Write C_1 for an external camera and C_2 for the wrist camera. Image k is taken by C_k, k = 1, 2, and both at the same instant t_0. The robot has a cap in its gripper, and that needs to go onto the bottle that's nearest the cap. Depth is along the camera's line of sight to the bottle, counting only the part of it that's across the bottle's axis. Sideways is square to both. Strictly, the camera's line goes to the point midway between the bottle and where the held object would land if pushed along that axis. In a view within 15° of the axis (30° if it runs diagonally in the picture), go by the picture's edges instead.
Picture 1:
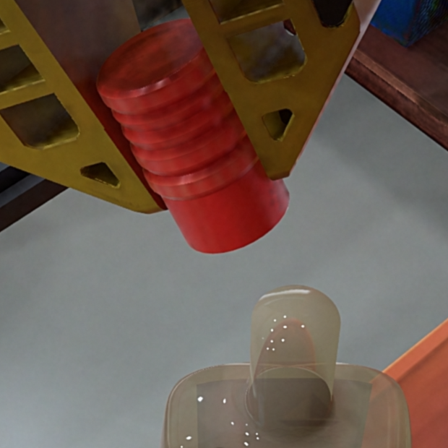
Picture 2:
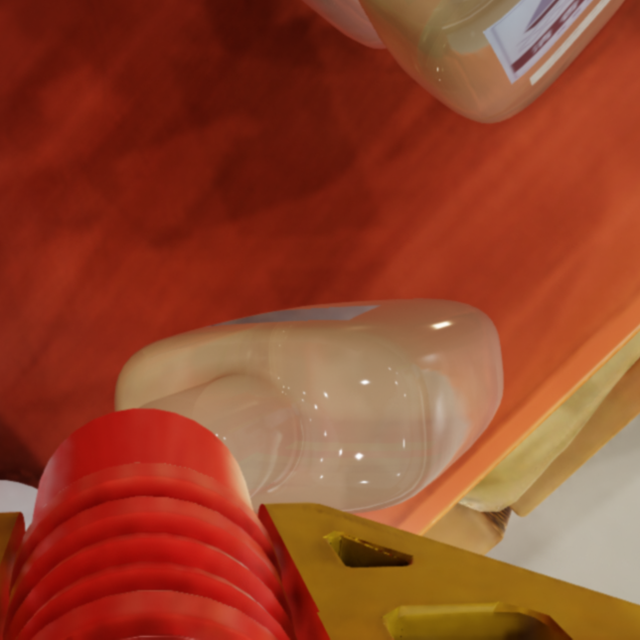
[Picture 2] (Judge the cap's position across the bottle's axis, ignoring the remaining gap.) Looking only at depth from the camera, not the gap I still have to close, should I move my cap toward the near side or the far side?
Toward the far side.
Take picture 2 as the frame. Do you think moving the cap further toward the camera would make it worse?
Yes
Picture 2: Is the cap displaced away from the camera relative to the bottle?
No
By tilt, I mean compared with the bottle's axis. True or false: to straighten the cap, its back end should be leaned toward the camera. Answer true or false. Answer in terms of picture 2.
false
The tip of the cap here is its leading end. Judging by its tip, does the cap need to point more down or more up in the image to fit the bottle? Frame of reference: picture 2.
down
